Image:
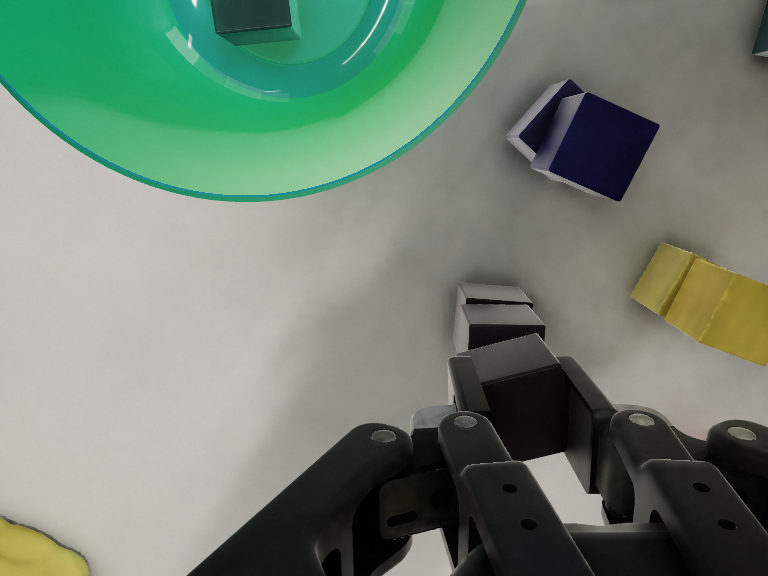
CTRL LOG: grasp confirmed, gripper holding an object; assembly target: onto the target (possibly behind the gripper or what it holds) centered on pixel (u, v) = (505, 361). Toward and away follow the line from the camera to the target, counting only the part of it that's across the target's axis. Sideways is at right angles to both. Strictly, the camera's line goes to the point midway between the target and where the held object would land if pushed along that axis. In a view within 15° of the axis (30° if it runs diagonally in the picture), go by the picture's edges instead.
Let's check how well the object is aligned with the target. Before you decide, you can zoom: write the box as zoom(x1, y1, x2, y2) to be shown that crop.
zoom(400, 270, 600, 470)
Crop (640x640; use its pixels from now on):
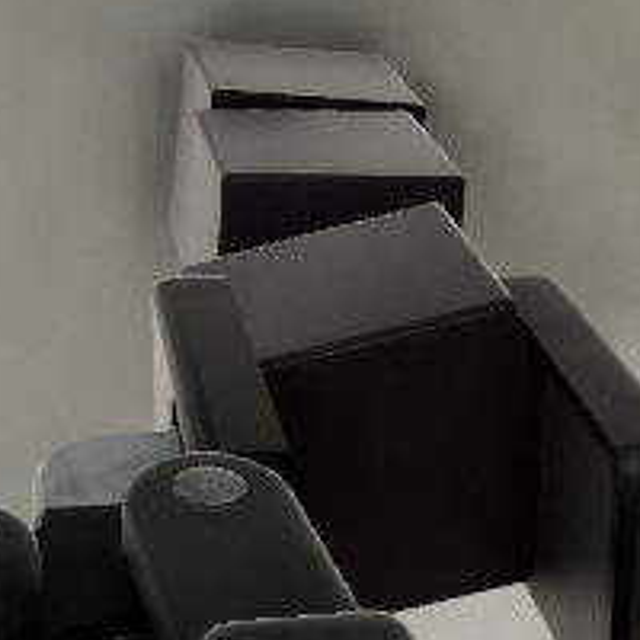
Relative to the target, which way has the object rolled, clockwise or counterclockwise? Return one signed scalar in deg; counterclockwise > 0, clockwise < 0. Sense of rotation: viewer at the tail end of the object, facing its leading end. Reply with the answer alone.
16
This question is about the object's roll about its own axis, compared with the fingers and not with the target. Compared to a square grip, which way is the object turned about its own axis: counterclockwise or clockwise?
counterclockwise
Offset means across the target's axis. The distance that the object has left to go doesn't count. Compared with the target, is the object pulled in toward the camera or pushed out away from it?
Pulled in
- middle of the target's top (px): (338, 291)
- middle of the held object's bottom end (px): (336, 352)
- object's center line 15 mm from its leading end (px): (369, 420)
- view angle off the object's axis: 26°
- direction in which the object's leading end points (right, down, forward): [0.01, -0.24, 0.97]
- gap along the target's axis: 17 mm
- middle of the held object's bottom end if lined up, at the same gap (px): (373, 357)
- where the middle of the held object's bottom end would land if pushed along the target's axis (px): (305, 286)
